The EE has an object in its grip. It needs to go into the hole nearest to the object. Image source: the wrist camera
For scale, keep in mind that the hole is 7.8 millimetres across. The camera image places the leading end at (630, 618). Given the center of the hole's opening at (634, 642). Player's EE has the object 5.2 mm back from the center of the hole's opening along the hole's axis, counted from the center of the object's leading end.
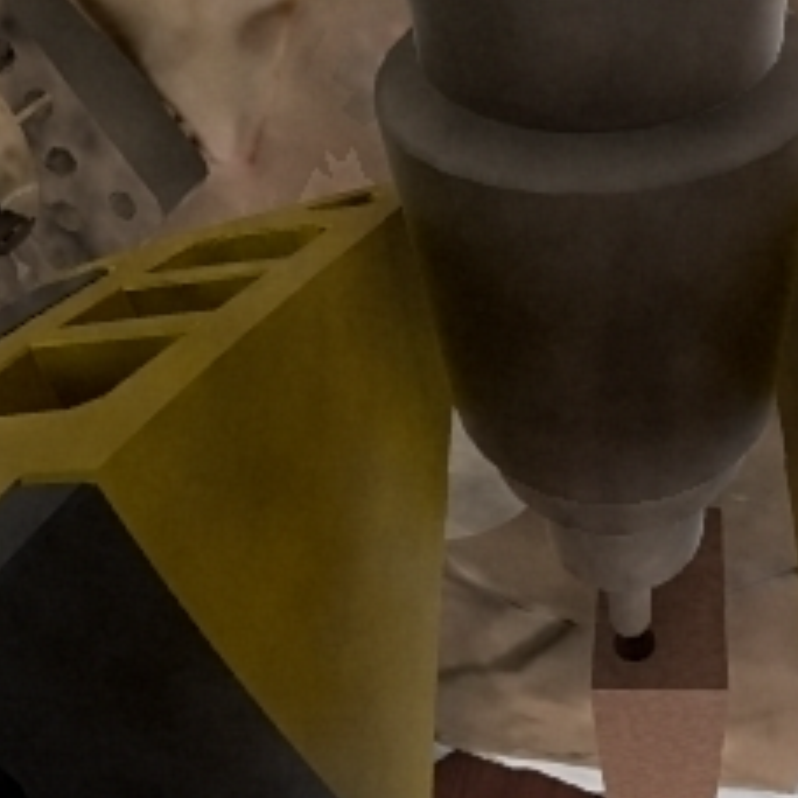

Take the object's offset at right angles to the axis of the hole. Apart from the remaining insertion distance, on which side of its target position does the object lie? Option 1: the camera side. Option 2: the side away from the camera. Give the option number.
2

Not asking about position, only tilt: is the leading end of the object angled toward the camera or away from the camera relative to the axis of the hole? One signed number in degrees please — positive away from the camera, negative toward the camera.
11.3

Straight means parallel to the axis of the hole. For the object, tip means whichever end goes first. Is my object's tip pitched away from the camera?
Yes.
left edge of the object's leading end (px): (609, 619)
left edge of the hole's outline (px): (612, 644)
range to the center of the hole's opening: 15.6 cm
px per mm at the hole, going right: 5.8
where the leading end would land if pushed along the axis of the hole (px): (631, 635)
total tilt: 11.3°
